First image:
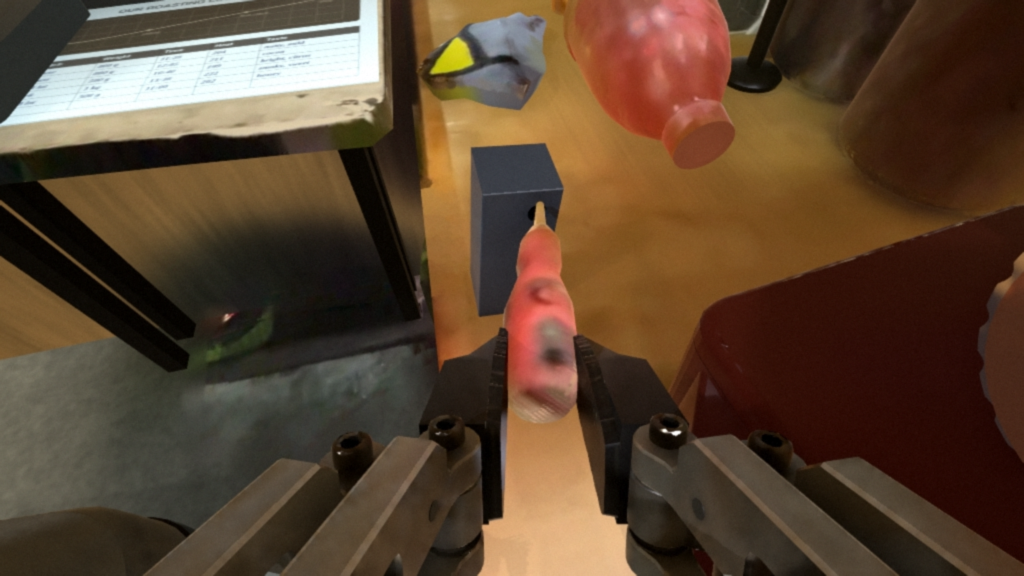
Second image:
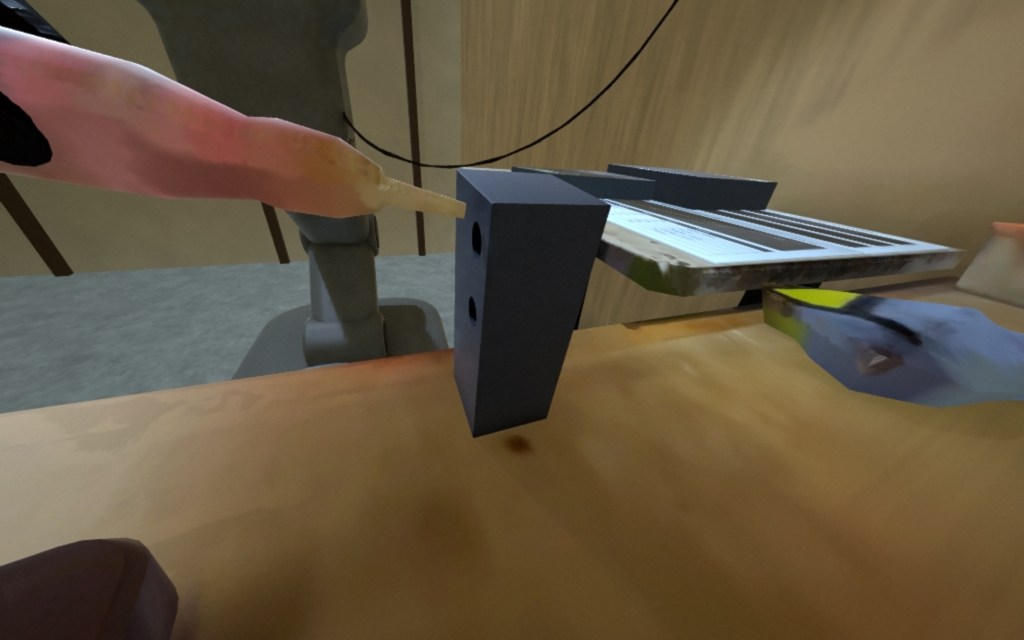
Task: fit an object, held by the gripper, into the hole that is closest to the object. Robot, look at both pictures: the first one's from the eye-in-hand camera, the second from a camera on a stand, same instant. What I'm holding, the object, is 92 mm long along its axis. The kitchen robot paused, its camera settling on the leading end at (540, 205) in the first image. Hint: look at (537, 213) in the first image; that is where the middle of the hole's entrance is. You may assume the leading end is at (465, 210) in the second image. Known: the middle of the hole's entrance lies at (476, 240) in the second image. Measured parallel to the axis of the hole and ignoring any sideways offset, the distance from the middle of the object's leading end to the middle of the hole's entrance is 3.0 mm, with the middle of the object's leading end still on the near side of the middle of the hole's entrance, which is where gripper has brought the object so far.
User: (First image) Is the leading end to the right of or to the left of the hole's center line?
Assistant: right
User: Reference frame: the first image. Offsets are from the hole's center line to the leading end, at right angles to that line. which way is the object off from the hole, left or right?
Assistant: right
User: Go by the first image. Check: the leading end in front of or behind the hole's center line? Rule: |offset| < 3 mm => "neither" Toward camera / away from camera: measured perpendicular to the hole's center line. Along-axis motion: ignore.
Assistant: in front
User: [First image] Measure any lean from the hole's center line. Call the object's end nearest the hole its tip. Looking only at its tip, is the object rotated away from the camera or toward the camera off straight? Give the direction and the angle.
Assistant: Away from the camera, 12°
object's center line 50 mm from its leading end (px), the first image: (542, 293)
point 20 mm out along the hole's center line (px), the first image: (549, 248)
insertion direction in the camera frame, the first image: [-0.20, -0.78, 0.59]
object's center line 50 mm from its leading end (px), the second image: (215, 157)
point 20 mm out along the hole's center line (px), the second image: (393, 243)
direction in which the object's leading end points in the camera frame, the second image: [0.96, 0.12, 0.25]
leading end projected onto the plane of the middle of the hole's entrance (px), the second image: (477, 210)
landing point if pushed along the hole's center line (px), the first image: (538, 200)
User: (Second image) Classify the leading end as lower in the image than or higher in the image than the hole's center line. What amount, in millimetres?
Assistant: higher, 7.2 mm
